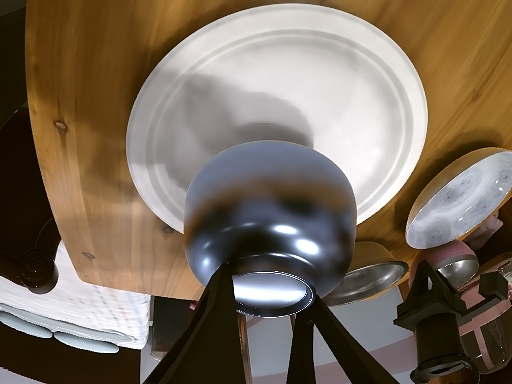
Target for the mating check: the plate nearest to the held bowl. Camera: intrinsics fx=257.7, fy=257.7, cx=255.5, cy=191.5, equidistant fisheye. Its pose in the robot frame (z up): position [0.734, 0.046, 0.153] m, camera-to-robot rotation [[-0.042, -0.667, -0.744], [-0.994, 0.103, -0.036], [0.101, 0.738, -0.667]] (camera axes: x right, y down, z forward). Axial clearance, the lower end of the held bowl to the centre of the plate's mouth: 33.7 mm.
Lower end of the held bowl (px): (270, 217)
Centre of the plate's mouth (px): (289, 173)
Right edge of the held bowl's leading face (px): (355, 206)
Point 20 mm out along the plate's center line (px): (295, 193)
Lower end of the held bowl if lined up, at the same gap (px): (299, 209)
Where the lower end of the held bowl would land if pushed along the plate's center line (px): (264, 181)
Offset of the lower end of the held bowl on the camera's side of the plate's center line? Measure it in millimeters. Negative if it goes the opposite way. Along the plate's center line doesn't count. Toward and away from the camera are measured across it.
-3
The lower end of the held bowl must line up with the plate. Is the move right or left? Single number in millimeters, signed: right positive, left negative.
+20
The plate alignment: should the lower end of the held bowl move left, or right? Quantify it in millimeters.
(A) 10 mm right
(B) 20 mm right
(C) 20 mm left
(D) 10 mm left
B
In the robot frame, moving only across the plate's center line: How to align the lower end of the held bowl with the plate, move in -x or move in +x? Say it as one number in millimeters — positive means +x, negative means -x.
+6
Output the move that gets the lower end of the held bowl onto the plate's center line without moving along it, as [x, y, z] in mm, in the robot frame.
[5.9, -19.3, 0.0]
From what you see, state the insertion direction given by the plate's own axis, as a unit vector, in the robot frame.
[0.00, 0.00, -1.00]
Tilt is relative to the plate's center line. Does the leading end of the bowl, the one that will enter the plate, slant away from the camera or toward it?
away
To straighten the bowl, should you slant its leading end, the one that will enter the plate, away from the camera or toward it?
toward
